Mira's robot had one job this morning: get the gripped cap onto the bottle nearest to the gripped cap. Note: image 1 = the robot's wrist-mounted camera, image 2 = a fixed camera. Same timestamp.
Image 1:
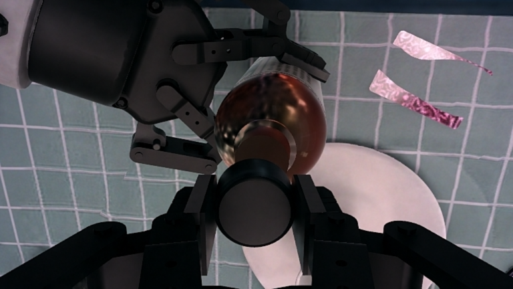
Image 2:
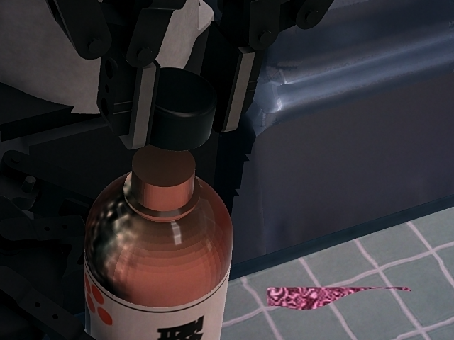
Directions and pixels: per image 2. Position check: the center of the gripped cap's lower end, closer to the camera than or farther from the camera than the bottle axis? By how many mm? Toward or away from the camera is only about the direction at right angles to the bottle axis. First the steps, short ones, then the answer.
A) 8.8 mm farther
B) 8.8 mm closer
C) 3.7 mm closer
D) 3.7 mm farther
Image 2: leading end at [170, 124], bottle at [163, 163]
Image 1: leading end at [254, 193], bottle at [261, 161]
Let g be the gap along the axis, d the offset away from image 2's camera, and s the offset to the right in image 2
s ≈ 1.5 mm
In image 2 it looks 14.8 mm out along the axis: 0.7 g + 0.72 d = 14.8
In image 1 it looks 13.4 mm out along the axis: 0.39 g - 0.9 d + 0.21 s = 13.4
Solving: g = 25.0 mm, d = -3.7 mm
Answer: C
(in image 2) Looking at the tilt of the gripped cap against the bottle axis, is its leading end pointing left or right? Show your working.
Leading end at [170, 124]
10 mm back along its center line: [174, 103]
If it were straight, that would be at [171, 104]
The difference has a component of 3.1 px right
At about 2.73 px/mm, that's 3.1 / 2.73 = 1.1 mm
Its back end leans asin(1.1 / 10) = 6° that way, so its leading end points left
Answer: Left
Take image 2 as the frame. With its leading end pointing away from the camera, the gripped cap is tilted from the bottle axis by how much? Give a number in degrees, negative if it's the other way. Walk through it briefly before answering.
If it were straight, the gripped cap would be seen about 46° from end-on
It's seen about 52° from end-on
Its back end leans 52 - 46 = 6° farther from the camera, so its leading end points closer to the camera
Answer: -6
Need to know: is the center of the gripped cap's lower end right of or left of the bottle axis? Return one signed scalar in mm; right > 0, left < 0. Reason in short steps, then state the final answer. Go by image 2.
Leading end at [170, 124], bottle at [163, 163]
Gap along the axis ≈ 25.0 mm
Pushed straight on, it lands at [167, 170]
Its miss has a component of 3.9 px right
Scale that way ≈ 2.56 px/mm
Offset = 3.9 / 2.56 = 1.5 mm
Answer: 1.5
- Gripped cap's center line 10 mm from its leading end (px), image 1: [254, 205]
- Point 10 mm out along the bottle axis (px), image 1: [259, 169]
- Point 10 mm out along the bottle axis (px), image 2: [164, 145]
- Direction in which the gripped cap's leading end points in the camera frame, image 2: [-0.20, 0.74, 0.64]
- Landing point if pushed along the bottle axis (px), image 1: [260, 169]
